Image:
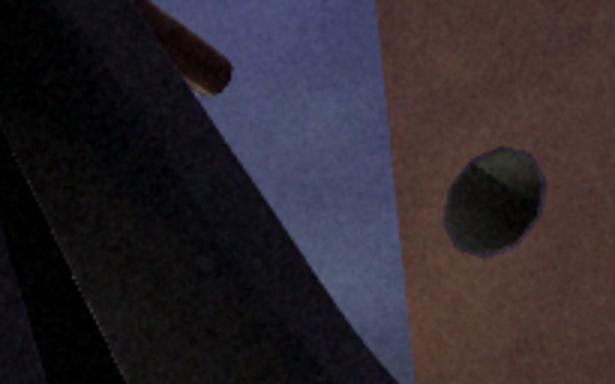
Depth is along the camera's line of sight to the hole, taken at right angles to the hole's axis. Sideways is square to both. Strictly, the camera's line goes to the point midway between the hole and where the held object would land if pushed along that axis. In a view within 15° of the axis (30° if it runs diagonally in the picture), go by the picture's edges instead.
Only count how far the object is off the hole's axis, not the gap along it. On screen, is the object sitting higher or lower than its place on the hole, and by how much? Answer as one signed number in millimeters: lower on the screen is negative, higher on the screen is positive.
-3.7 mm
